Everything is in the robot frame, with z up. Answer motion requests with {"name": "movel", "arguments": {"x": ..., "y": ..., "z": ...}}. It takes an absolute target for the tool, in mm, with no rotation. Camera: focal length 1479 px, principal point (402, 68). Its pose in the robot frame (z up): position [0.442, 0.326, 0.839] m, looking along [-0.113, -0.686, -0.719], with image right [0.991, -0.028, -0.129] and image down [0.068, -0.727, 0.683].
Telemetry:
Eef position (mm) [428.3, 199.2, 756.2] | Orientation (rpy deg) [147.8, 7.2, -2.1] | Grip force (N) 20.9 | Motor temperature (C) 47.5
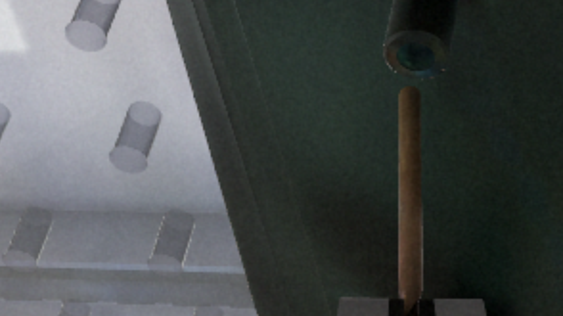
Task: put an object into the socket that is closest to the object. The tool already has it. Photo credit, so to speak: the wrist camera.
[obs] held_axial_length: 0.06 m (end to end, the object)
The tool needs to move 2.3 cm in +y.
{"name": "movel", "arguments": {"x": 428.3, "y": 222.2, "z": 756.2}}
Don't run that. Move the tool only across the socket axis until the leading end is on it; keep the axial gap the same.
{"name": "movel", "arguments": {"x": 428.2, "y": 199.1, "z": 756.2}}
